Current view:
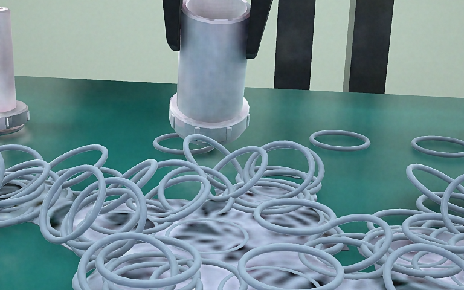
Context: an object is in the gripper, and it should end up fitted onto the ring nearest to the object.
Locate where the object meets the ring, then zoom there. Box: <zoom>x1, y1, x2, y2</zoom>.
<zoom>70, 0, 310, 240</zoom>
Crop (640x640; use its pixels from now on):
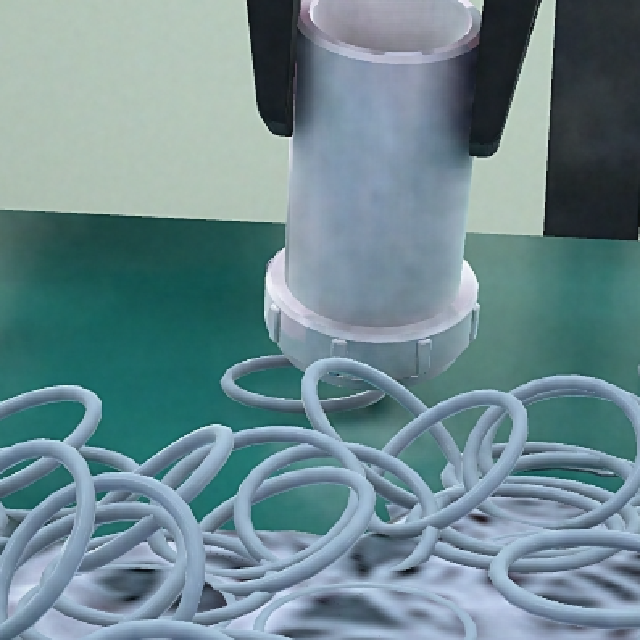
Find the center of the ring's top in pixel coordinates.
(305,377)
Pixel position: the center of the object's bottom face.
(368,338)
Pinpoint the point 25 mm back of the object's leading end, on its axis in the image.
(378,187)
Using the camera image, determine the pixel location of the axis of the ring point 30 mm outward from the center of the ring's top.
(307,171)
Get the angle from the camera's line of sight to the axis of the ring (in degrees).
73
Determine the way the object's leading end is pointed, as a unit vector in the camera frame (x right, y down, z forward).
[-0.08, 0.80, 0.59]
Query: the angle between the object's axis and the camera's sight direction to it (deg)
55
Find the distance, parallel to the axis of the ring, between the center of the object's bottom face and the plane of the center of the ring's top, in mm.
6 mm
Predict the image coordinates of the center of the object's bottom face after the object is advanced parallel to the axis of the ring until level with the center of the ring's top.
(367,378)
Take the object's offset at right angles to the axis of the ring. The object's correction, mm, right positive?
-9 mm
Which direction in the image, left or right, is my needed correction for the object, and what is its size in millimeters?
Left, 9 mm
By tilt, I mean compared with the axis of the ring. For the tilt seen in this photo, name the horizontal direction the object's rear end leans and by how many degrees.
Right, 2°
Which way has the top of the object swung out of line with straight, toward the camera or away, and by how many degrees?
Toward the camera, 19°
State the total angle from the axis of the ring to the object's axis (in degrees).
19
